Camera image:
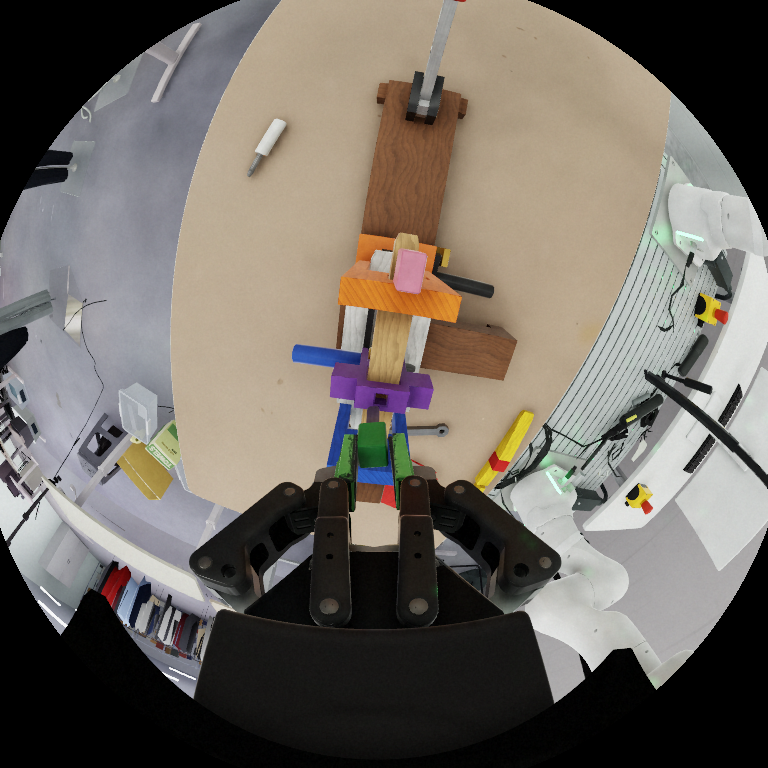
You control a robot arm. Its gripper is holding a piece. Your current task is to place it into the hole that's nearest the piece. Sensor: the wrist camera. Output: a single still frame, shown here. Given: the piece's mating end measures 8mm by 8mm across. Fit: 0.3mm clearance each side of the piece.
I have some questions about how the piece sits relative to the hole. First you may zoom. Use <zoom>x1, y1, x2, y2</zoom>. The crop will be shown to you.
<zoom>340, 370, 440, 470</zoom>
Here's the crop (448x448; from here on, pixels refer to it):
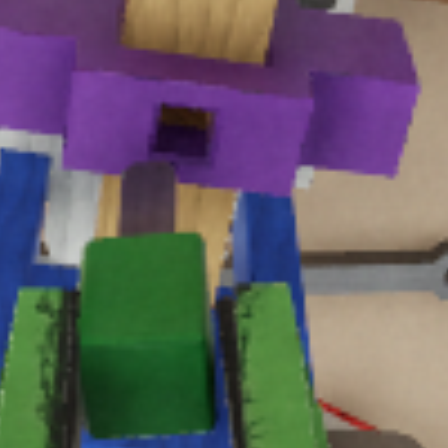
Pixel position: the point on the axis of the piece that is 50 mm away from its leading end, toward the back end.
[146, 383]
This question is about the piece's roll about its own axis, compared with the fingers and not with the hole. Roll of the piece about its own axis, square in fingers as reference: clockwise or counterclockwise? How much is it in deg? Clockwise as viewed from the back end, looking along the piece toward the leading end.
counterclockwise, 6°
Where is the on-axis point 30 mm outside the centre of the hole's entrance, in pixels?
[183, 259]
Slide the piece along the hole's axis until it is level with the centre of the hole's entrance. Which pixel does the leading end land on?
[151, 171]
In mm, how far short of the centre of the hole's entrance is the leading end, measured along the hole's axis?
1.1 mm
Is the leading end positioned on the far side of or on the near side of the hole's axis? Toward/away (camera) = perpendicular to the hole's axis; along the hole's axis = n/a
far side
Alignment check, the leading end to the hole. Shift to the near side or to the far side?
near side
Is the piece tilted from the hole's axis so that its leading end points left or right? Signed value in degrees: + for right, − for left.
-1
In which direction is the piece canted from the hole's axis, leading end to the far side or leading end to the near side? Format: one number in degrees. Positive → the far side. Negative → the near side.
+5
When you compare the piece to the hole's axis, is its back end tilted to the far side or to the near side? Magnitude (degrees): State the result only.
near side, 5°
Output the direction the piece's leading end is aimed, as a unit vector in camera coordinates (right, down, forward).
[-0.02, -0.42, 0.91]
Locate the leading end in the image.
[151, 175]
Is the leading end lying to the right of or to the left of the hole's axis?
left
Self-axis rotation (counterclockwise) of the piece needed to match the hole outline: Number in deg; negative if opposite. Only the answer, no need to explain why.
-13
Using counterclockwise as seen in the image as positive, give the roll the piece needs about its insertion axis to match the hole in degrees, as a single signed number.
-13
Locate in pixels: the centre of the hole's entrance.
[185, 135]
